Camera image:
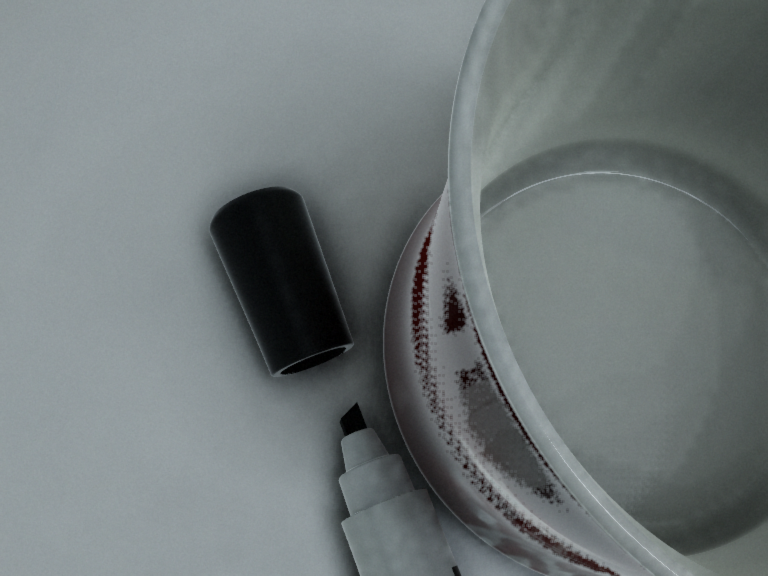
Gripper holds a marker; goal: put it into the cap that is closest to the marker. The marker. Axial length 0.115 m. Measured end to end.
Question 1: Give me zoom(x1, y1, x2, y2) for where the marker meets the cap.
zoom(170, 246, 500, 576)
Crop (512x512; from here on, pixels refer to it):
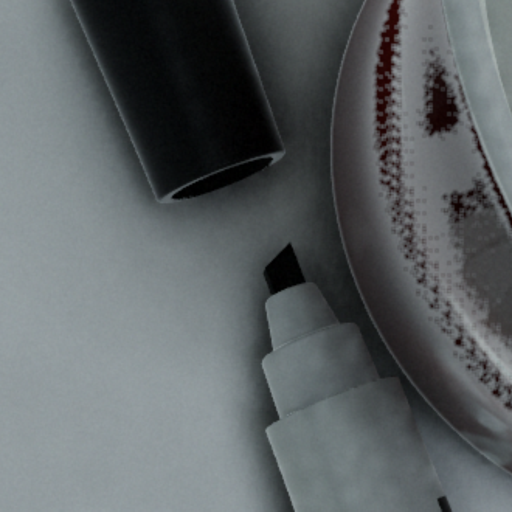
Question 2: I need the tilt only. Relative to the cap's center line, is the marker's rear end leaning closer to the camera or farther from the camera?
closer
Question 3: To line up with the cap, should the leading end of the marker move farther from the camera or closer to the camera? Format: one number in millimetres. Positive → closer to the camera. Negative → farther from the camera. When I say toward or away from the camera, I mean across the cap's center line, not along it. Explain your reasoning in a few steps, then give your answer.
Leading end at [277, 248], cap at [221, 177]
Gap along the axis ≈ 10.3 mm
Pushed straight in, it lands at [247, 170]
Its miss has a component of 2.1 px farther from the camera
Scale that way ≈ 1.21 px/mm
Offset = 2.1 / 1.21 = 1.7 mm
Answer: 1.7
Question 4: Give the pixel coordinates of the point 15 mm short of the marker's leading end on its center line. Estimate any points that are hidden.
[322, 365]
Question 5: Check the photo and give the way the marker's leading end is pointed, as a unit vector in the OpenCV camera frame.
[-0.37, -0.87, 0.33]
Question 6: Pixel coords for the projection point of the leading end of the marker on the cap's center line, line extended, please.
[251, 257]
